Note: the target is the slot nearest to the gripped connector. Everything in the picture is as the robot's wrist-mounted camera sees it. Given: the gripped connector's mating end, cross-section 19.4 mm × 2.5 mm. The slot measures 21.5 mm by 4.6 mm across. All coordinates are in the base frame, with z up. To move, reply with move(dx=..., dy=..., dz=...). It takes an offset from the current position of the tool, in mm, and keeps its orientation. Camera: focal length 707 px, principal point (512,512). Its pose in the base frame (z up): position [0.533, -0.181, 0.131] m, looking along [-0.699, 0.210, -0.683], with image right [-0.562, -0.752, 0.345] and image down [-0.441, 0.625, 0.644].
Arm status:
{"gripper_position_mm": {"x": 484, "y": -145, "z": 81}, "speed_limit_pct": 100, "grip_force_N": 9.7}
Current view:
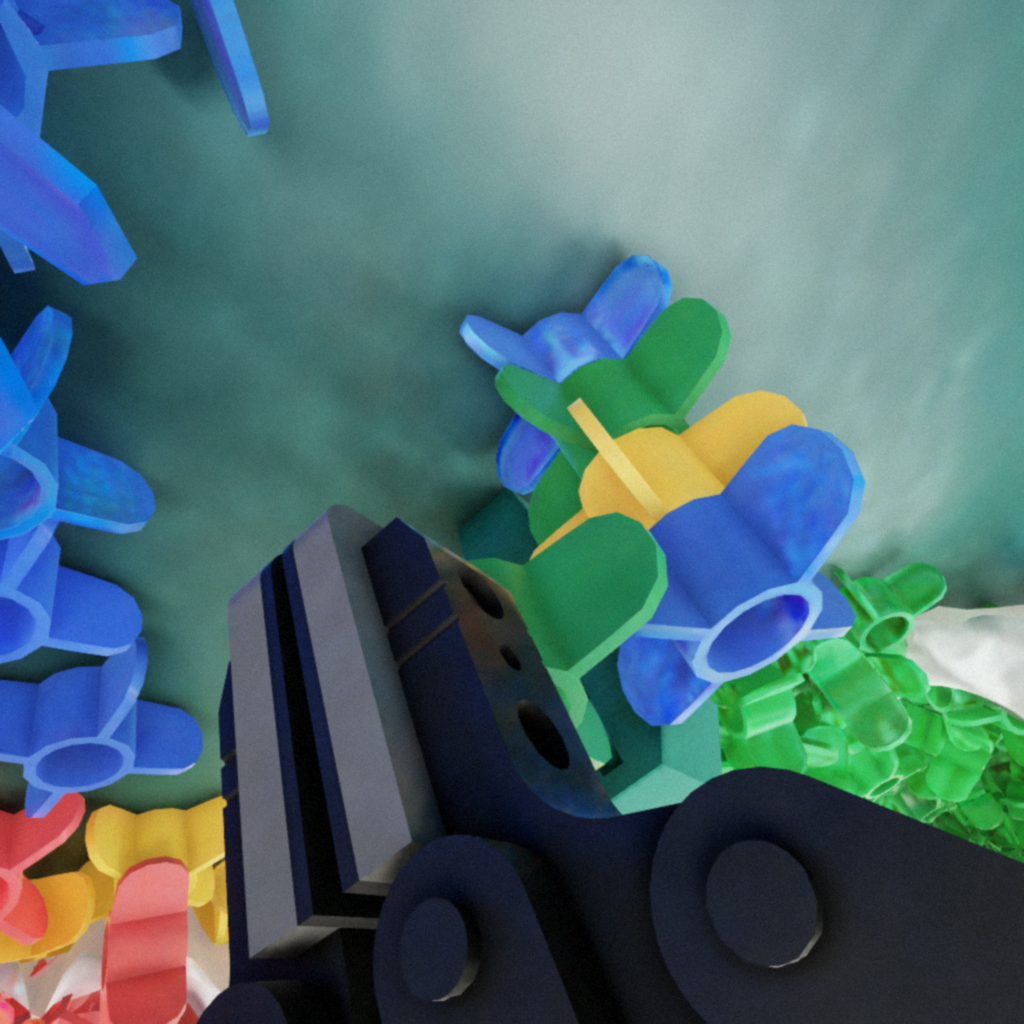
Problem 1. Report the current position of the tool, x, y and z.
{"x": 484, "y": -145, "z": 81}
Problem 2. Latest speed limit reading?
100%
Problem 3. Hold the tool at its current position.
move(dx=0, dy=0, dz=0)
